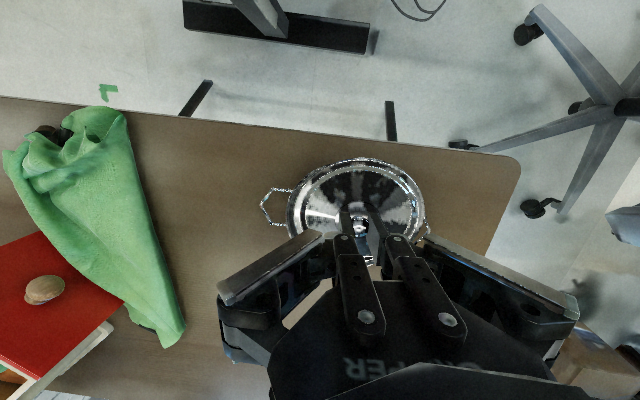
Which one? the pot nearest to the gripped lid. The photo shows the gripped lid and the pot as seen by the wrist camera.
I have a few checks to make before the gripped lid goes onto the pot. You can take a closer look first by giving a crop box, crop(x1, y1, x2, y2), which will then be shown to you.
crop(230, 50, 510, 330)
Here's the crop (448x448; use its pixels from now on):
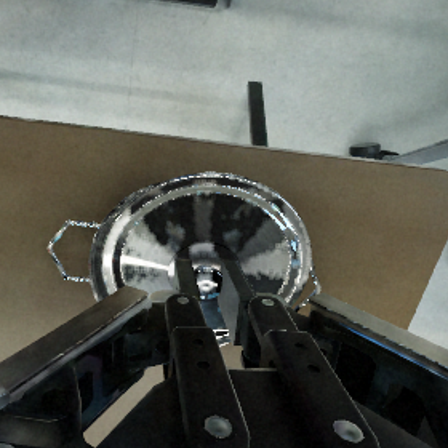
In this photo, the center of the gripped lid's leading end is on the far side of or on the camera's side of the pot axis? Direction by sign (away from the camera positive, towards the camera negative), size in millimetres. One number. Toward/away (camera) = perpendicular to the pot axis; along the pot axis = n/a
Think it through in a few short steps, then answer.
Leading end at (203, 268), pot at (183, 274)
Gap along the axis ≈ 10.0 mm
Pushed straight on, it lands at (201, 260)
Its miss has a component of 11.6 px towards the camera
Scale that way ≈ 1.75 px/mm
Offset = 11.6 / 1.75 = 6.6 mm
=> -6.6
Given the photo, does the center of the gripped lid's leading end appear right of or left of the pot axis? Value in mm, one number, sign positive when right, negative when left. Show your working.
Leading end at (203, 268), pot at (183, 274)
Gap along the axis ≈ 10.0 mm
Pushed straight on, it lands at (201, 260)
Its miss has a component of 20.2 px right
Scale that way ≈ 1.95 px/mm
Offset = 20.2 / 1.95 = 10.4 mm
=> 10.4
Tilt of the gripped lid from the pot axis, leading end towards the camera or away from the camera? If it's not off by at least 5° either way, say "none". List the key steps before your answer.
Leading end at (203, 268)
10 mm back along its center line: (205, 281)
If it were straight, that would be at (205, 278)
The difference has a component of 3.1 px away from the camera
At about 1.93 px/mm, that's 3.1 / 1.93 = 1.6 mm
Its rear end leans asin(1.6 / 10) = 9° that way, so its leading end points towards the camera
=> towards
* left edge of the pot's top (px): (89, 284)
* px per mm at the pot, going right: 1.9
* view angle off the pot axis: 27°
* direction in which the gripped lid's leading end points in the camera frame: [0.07, -0.51, 0.86]
